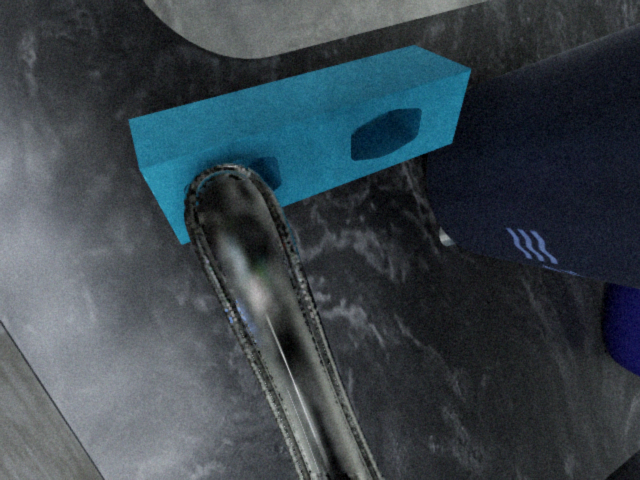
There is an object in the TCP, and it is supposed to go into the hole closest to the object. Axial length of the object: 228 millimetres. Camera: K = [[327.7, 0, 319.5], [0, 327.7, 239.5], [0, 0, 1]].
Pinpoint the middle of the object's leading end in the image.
[217, 174]

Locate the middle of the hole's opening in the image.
[235, 186]

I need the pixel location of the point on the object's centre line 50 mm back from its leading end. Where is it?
[290, 352]

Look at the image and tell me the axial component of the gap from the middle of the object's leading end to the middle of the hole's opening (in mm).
3 mm

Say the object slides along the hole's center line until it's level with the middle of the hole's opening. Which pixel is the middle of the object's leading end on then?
[214, 168]

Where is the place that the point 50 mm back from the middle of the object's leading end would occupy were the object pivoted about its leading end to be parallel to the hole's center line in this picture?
[300, 336]

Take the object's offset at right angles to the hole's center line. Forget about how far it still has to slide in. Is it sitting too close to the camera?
Yes

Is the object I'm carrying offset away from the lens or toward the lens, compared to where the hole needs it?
It's offset toward the lens.

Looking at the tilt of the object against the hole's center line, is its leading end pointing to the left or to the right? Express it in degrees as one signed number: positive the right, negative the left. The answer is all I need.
3.1

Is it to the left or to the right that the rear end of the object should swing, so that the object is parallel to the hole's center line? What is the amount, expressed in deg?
Right, 3.1°

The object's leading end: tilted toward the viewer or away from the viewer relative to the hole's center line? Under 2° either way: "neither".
Toward
